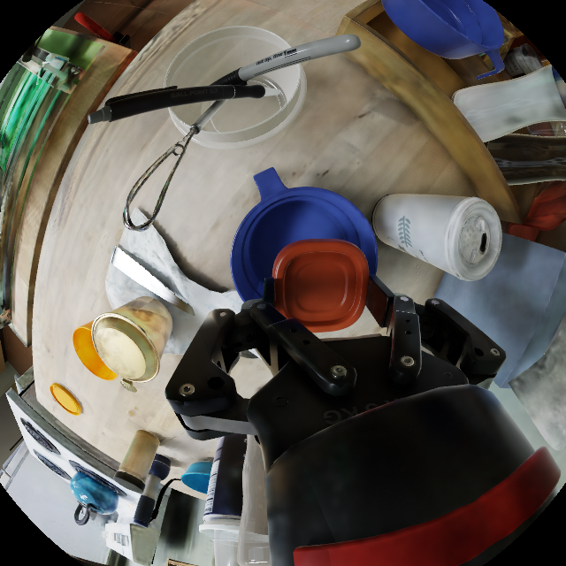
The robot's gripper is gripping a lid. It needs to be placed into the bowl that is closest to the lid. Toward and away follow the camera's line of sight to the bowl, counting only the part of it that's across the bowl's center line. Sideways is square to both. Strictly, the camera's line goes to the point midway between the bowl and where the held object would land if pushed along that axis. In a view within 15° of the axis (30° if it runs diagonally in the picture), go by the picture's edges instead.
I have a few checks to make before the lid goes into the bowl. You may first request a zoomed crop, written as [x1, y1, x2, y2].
[210, 110, 490, 390]
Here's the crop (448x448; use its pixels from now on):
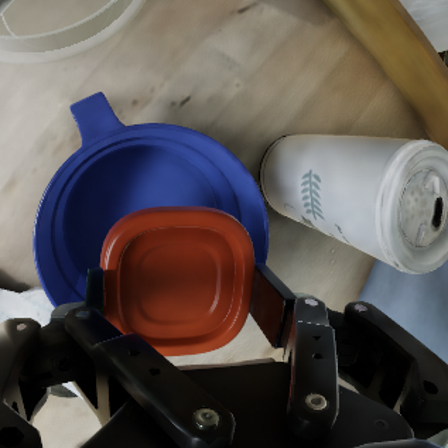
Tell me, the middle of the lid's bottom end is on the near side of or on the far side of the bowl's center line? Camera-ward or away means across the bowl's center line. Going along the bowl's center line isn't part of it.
Far side
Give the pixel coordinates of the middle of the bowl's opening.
(155, 248)
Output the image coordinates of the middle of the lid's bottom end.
(177, 282)
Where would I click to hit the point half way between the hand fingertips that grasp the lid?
(175, 280)
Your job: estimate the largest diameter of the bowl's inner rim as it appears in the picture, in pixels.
229
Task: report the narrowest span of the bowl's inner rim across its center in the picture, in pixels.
219
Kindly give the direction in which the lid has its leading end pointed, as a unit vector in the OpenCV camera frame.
[-0.04, -0.33, 0.94]
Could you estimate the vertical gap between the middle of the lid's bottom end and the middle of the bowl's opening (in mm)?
2.0
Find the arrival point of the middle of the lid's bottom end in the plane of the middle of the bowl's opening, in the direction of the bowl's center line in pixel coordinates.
(176, 280)
